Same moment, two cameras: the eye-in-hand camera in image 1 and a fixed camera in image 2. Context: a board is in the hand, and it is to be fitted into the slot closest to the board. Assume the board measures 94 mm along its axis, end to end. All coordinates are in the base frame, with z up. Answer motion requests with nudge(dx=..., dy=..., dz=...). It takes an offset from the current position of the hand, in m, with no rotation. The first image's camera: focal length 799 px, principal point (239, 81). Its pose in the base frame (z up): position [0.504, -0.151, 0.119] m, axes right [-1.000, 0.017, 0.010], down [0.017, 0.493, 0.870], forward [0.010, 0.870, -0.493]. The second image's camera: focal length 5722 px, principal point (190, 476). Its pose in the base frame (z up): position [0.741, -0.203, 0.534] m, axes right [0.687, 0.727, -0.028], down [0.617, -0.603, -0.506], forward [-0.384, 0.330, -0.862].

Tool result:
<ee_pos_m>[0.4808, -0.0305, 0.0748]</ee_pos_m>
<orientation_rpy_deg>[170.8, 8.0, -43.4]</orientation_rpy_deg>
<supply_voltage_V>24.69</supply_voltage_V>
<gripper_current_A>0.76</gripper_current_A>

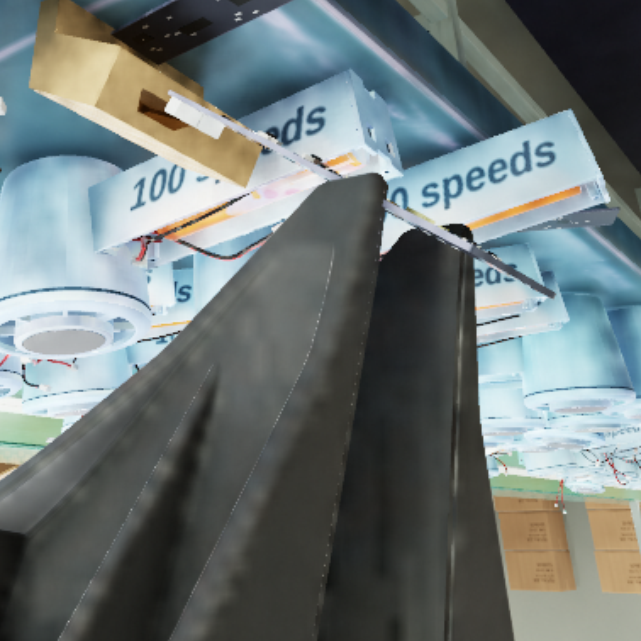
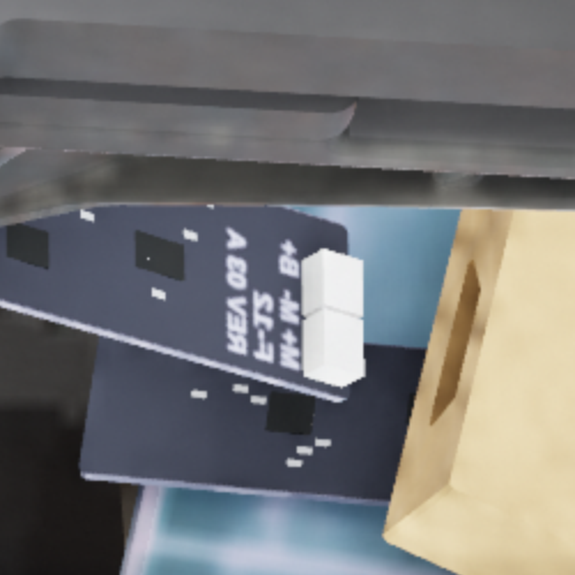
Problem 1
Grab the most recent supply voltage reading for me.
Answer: 24.69 V

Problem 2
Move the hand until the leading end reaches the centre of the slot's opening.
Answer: nudge(dx=0.0078, dy=0.0072, dz=-0.0044)

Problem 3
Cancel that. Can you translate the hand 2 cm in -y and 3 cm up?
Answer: nudge(dx=0.0000, dy=-0.0200, dz=0.0300)
